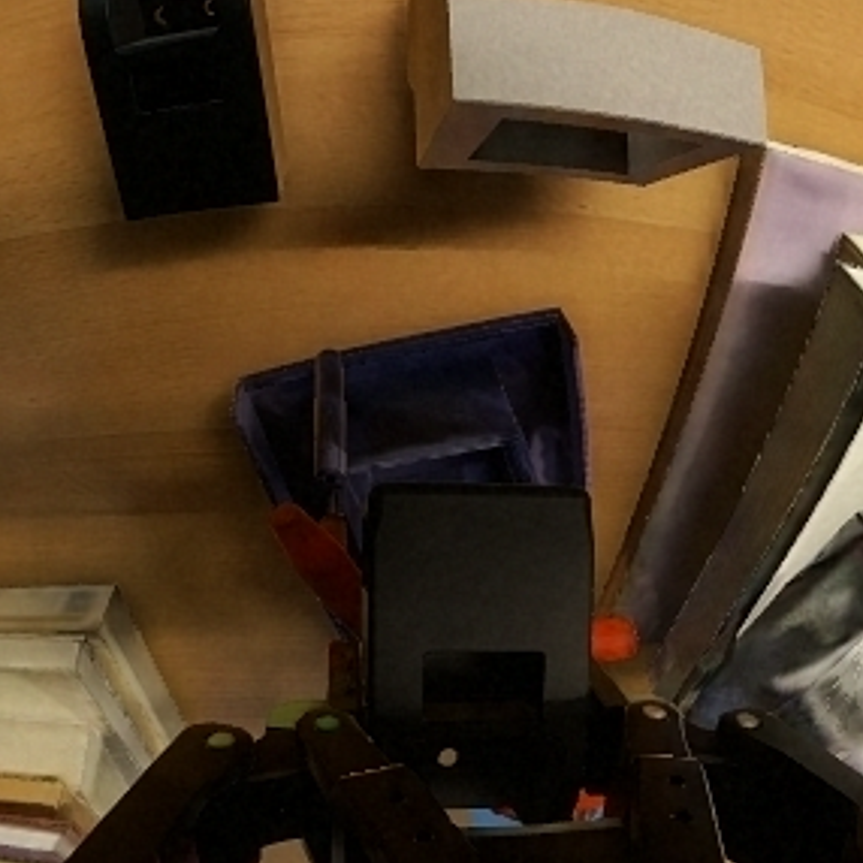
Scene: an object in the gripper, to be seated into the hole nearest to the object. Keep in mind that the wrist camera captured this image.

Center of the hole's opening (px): (576, 149)
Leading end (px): (465, 491)
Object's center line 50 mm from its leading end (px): (462, 713)
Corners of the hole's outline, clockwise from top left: (503, 116), (705, 145), (629, 175), (466, 160)
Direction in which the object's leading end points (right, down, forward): [0.00, -1.00, -0.04]
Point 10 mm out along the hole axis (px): (577, 188)
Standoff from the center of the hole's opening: 82 mm
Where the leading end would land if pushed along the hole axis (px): (465, 120)
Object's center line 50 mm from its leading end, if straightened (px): (455, 687)
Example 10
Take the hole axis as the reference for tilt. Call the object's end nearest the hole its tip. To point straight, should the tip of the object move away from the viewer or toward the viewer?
toward
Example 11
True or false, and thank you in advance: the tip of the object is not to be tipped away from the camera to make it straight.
True
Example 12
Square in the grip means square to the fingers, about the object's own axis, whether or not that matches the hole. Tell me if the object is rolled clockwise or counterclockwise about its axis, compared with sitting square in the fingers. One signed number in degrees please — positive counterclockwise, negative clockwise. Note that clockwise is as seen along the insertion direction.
1
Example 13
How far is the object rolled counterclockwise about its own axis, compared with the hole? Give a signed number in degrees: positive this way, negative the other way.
0
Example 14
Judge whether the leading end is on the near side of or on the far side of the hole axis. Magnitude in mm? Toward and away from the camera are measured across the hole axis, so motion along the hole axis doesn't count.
Unclear from this view: somewhere between 34 mm to the near side and 21 mm to the near side. I'd look again from closer, or from another side.
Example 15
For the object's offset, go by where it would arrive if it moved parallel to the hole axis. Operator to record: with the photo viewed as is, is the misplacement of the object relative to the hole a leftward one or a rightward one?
Leftward
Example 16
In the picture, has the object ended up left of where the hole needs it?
Yes
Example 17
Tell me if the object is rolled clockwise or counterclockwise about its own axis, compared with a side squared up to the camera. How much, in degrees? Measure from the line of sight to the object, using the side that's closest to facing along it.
Clockwise, 10°
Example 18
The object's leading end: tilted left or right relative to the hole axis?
Left
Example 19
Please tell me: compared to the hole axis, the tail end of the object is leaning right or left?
Right
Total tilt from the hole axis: 19°
